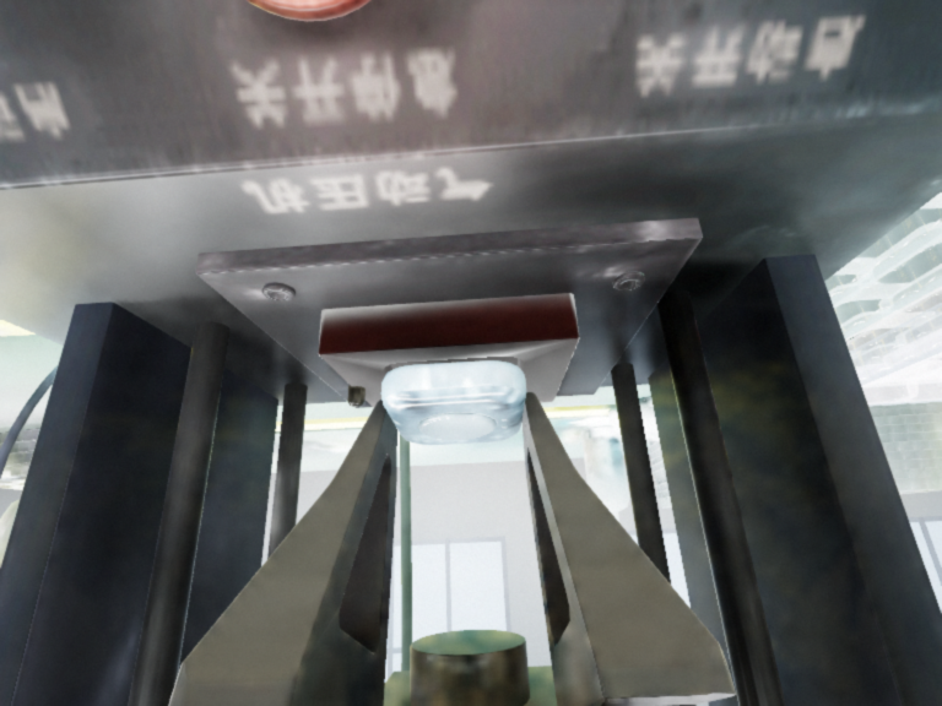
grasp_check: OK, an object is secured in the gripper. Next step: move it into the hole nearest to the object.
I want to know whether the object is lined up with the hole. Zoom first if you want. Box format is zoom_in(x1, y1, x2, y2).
zoom_in(230, 170, 650, 590)
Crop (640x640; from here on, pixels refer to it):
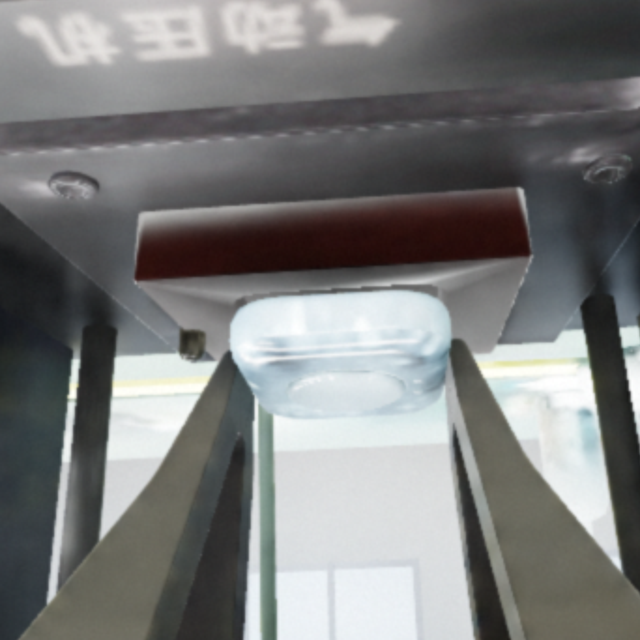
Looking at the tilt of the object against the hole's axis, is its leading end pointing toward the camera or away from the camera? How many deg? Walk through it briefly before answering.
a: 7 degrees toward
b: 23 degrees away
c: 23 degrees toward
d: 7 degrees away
If it were straight, the object would be seen about 74° from end-on
It's seen about 67° from end-on
Its back end leans 74 - 67 = 7° toward the camera, so its leading end points away from the camera
Answer: d
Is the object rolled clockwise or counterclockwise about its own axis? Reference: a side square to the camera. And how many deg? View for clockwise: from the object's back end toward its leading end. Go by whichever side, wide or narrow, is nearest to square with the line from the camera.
counterclockwise, 4 degrees
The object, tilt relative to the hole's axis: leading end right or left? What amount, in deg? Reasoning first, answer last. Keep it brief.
Leading end at [345, 339]
10 mm back along its center line: [346, 388]
If it were straight, that would be at [347, 390]
The difference has a component of 0.4 px left
At about 5.26 px/mm, that's 0.4 / 5.26 = 0.1 mm
Its back end leans asin(0.1 / 10) = 1° that way, so its leading end points right
Answer: right, 1 degree
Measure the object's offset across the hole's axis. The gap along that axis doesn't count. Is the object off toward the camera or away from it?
toward
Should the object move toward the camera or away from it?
away
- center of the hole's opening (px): [346, 324]
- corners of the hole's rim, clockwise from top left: [225, 295], [449, 282], [439, 346], [269, 356]
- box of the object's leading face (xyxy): [223, 283, 449, 382]
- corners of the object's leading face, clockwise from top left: [223, 295], [449, 283], [438, 373], [267, 382]
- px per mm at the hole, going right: 4.1
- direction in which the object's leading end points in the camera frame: [-0.04, -0.89, 0.46]
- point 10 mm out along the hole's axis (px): [348, 364]
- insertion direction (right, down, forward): [-0.04, -0.93, 0.35]
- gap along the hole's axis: 13.5 mm
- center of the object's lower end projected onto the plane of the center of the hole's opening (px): [343, 275]
